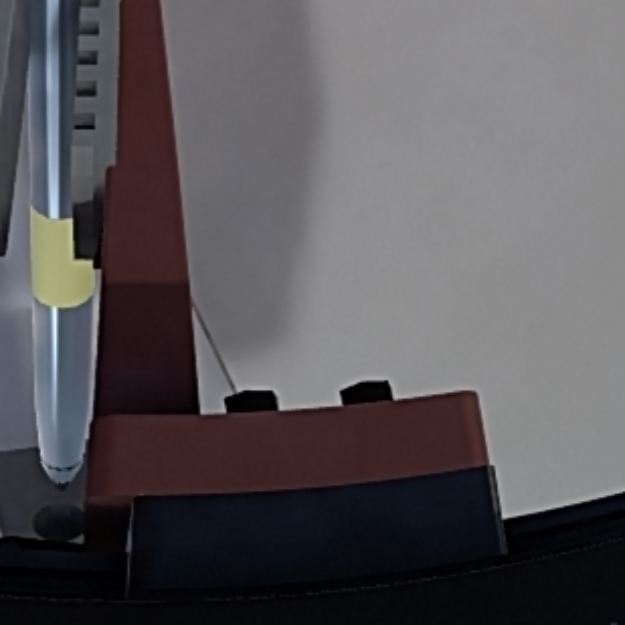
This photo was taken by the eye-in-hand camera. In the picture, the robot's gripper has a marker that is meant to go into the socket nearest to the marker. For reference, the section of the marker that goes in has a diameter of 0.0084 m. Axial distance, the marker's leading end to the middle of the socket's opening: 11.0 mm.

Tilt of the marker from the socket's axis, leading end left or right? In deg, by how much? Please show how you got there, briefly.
Leading end at [61, 486]
50 mm back along its center line: [62, 294]
If it were straight, that would be at [57, 277]
The difference has a component of 5.0 px right
At about 6.97 px/mm, that's 5.0 / 6.97 = 0.7 mm
Its back end leans asin(0.7 / 50) = 1° that way, so its leading end points left
=> 1° left
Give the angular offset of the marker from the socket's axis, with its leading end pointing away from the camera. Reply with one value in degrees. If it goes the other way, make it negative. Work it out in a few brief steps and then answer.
If it were straight, the marker would be seen about 40° from end-on
It's seen about 36° from end-on
Its back end leans 40 - 36 = 4° towards the camera, so its leading end points away from the camera
=> +4
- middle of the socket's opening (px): [60, 522]
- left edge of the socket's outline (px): [31, 523]
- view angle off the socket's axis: 38°
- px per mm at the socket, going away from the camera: 3.9
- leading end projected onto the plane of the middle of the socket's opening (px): [62, 522]
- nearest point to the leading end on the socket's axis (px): [59, 486]
